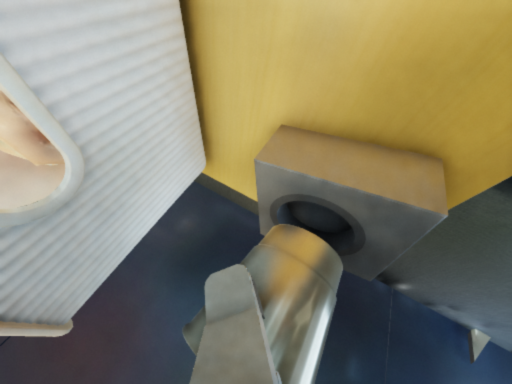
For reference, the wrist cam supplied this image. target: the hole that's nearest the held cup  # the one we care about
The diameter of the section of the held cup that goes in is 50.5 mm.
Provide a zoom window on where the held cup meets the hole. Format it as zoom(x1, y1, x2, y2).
zoom(200, 150, 400, 350)
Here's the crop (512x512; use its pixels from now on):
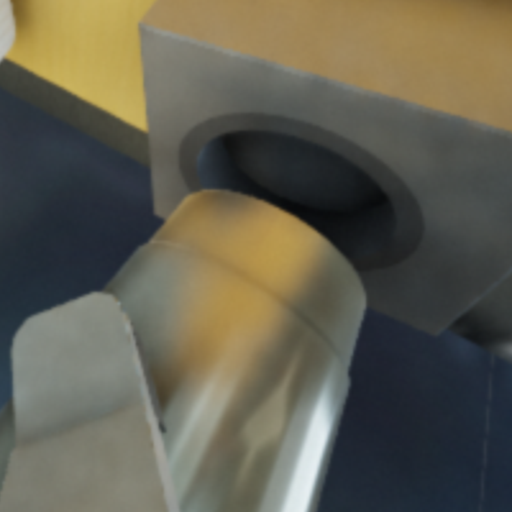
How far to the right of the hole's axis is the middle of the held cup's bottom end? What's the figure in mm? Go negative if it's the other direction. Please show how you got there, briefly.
Leading end at (268, 251), hole at (287, 199)
Gap along the axis ≈ 16.2 mm
Pushed straight in, it lands at (288, 199)
Its miss has a component of 0.3 px to the right
Scale that way ≈ 4.0 px/mm
Offset = 0.3 / 4.0 = 0.1 mm
Answer: 0.1
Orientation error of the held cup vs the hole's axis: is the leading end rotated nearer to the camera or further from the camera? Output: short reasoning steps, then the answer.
If it were straight, the held cup would be seen about 63° from end-on
It's seen about 66° from end-on
Its back end leans 66 - 63 = 3° further from the camera, so its leading end points nearer to the camera
Answer: Nearer
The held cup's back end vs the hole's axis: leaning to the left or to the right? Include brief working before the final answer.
Leading end at (268, 251)
30 mm back along its center line: (207, 363)
If it were straight, that would be at (222, 371)
The difference has a component of 16.4 px to the left
At about 4.93 px/mm, that's 16.4 / 4.93 = 3.3 mm
Its back end leans asin(3.3 / 30) = 6° that way, so its leading end points to the right
Answer: Left
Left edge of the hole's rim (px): (196, 162)
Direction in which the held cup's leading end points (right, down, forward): [0.56, -0.67, 0.49]
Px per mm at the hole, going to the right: 4.0
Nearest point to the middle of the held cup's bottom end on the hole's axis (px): (267, 251)
